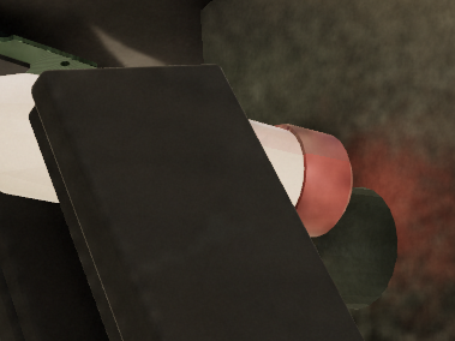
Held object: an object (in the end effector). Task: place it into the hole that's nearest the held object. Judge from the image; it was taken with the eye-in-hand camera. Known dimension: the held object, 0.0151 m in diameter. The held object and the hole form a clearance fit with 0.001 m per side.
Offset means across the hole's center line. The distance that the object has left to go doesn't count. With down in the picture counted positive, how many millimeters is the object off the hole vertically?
-8.1 mm
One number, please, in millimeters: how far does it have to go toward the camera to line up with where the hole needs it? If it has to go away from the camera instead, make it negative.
+3.3 mm
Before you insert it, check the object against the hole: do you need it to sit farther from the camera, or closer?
Closer
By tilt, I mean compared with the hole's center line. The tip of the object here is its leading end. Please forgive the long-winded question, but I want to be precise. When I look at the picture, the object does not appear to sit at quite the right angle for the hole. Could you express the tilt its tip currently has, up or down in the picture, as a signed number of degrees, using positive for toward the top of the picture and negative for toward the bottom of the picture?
-2°
